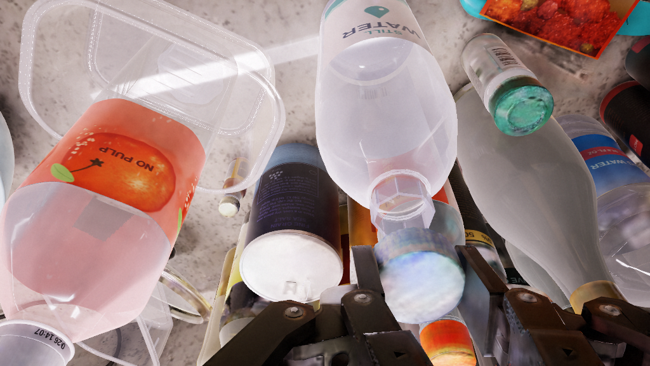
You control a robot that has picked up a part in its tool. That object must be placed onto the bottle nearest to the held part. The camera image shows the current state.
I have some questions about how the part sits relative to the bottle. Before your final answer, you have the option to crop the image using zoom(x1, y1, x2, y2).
zoom(290, 100, 520, 330)
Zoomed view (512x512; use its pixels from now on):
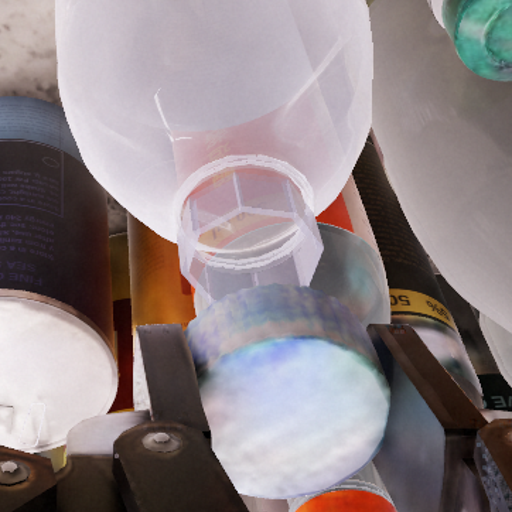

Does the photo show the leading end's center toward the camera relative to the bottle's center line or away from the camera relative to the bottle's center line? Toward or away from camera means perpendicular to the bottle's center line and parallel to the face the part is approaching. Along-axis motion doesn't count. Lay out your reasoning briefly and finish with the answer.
Leading end at [270, 366], bottle at [251, 260]
Gap along the axis ≈ 33.1 mm
Pushed straight on, it lands at [245, 236]
Its miss has a component of 24.3 px toward the camera
Scale that way ≈ 3.89 px/mm
Offset = 24.3 / 3.89 = 6.2 mm
Answer: Toward

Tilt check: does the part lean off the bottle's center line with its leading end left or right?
Left

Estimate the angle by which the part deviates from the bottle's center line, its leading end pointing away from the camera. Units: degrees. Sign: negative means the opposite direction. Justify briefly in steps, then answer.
Leading end at [270, 366]
10 mm back along its center line: [281, 405]
If it were straight, that would be at [280, 413]
The difference has a component of 6.9 px toward the camera
At about 4.18 px/mm, that's 6.9 / 4.18 = 1.7 mm
Its back end leans asin(1.7 / 10) = 10° that way, so its leading end points away from the camera
Answer: 10

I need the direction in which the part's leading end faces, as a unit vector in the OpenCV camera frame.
[0.00, -0.46, 0.89]
